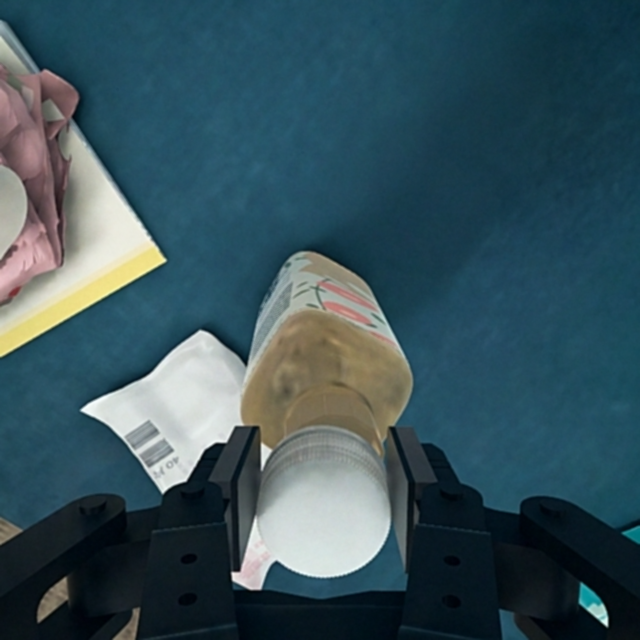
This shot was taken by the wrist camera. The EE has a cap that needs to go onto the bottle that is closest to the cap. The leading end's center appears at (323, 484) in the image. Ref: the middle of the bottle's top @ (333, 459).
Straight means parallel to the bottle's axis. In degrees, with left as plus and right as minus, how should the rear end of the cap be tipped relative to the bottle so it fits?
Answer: -2.6°
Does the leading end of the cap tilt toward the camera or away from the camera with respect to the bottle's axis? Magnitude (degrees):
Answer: 6.3 degrees away
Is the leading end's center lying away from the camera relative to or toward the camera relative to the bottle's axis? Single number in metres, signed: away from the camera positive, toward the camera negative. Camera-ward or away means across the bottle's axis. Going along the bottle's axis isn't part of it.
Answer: 0.0020
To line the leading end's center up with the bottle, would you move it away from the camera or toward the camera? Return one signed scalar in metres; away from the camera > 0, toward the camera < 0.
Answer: -0.0020
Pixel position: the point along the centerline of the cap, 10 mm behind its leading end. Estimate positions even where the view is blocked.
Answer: (323, 502)
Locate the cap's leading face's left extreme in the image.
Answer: (260, 489)
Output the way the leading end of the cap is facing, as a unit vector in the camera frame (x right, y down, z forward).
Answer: [0.01, -0.20, 0.98]
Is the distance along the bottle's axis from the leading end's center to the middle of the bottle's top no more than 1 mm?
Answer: no
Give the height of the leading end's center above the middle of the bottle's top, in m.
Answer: 0.0093
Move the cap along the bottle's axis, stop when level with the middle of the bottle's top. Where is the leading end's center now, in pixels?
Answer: (322, 466)
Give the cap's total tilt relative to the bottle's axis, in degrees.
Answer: 6.8
